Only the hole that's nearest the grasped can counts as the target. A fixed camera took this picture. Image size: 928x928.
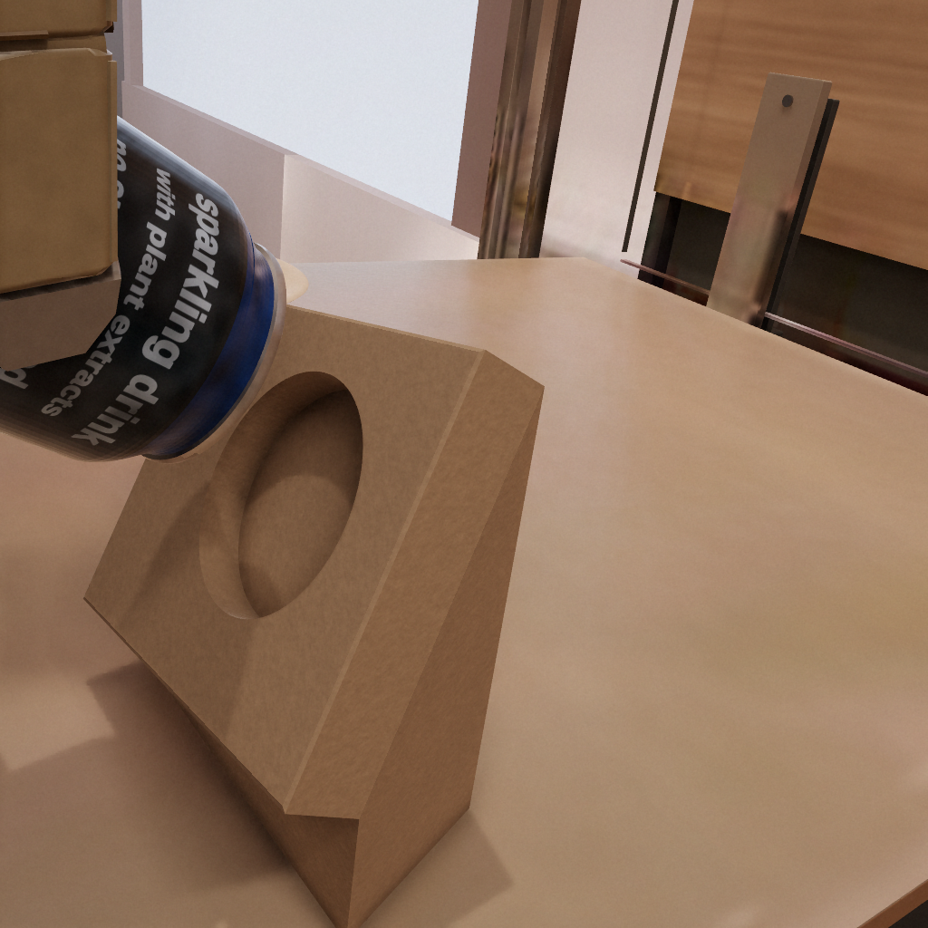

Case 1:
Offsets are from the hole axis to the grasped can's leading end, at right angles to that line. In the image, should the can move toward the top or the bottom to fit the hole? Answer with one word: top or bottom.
bottom

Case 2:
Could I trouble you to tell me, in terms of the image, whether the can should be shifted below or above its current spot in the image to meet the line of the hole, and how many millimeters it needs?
Below, 23.3 mm

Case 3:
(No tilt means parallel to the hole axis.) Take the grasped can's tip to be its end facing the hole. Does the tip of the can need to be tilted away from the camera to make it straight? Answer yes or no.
no

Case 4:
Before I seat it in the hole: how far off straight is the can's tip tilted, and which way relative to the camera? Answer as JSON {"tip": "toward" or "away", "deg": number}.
{"tip": "away", "deg": 4.0}

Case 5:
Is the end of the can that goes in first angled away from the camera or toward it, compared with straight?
away

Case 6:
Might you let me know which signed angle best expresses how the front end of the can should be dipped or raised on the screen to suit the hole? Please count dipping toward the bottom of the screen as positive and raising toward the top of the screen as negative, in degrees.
-2.0°

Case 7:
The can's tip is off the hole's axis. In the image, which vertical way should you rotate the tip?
Up

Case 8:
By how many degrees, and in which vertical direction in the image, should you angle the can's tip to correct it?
2.0° up

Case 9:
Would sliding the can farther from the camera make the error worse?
Yes
